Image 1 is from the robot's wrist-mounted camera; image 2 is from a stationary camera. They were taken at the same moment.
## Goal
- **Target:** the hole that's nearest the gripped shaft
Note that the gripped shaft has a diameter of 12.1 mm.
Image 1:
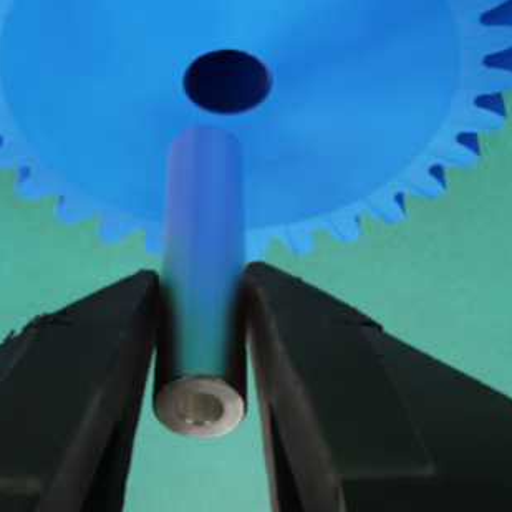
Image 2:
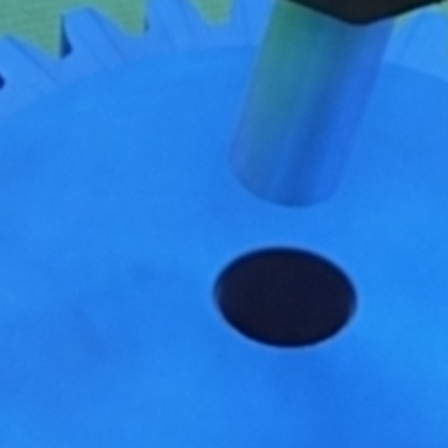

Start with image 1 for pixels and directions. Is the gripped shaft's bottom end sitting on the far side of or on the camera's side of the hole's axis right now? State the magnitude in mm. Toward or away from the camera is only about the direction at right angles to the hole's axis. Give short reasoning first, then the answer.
Image 1: leading end at (205, 153), hole at (227, 83)
Image 2: leading end at (284, 166), hole at (285, 296)
Let g be the gap along the axis, d the offset away from image 1's camera, and s the offset to the right in image 1
s ≈ -3.4 mm
In image 1 it looks 11.3 mm out along the axis: 0.68 g + 0.73 d + 0.01 s = 11.3
In image 2 it looks -1.4 mm across the axis (right is positive): -1.0 d - 0.09 s = -1.4
Solving: g = 14.8 mm, d = 1.7 mm
Answer: far side, 1.7 mm
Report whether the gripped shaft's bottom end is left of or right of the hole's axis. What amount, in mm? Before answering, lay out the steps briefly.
Leading end at (205, 153), hole at (227, 83)
Gap along the axis ≈ 14.8 mm
Pushed straight in, it lands at (207, 90)
Its miss has a component of 20.0 px left
Scale that way ≈ 5.94 px/mm
Offset = 20.0 / 5.94 = 3.4 mm
Answer: left, 3.4 mm
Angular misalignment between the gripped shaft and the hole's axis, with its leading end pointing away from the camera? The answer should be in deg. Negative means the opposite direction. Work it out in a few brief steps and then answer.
Leading end at (205, 153)
50 mm back along its center line: (200, 389)
If it were straight, that would be at (200, 425)
The difference has a component of 32.0 px towards the camera
At about 4.05 px/mm, that's 32.0 / 4.05 = 7.9 mm
Its tail end leans asin(7.9 / 50) = 9° that way, so its leading end points away from the camera
Answer: +9
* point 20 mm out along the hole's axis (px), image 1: (227, 170)
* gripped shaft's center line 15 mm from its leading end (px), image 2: (318, 61)
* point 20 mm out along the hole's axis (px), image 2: (299, 153)
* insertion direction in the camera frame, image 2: [-0.07, 0.70, 0.71]
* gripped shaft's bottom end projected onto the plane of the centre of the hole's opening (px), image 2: (274, 271)
